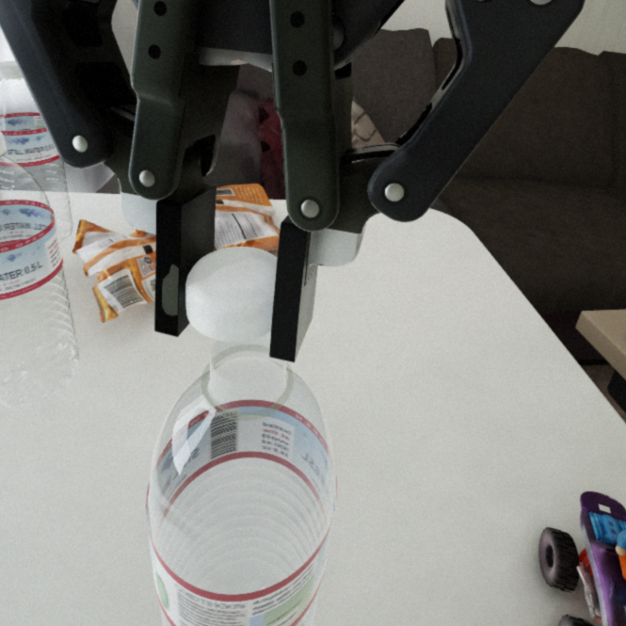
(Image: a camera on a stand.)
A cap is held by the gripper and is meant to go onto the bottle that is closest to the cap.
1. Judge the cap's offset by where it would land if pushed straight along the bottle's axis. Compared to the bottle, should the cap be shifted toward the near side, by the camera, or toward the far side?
Toward the near side, 3 mm.
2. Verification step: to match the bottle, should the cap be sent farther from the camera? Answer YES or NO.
NO
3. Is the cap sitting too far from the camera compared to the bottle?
Yes
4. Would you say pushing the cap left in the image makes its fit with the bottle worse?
Yes
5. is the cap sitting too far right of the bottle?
no
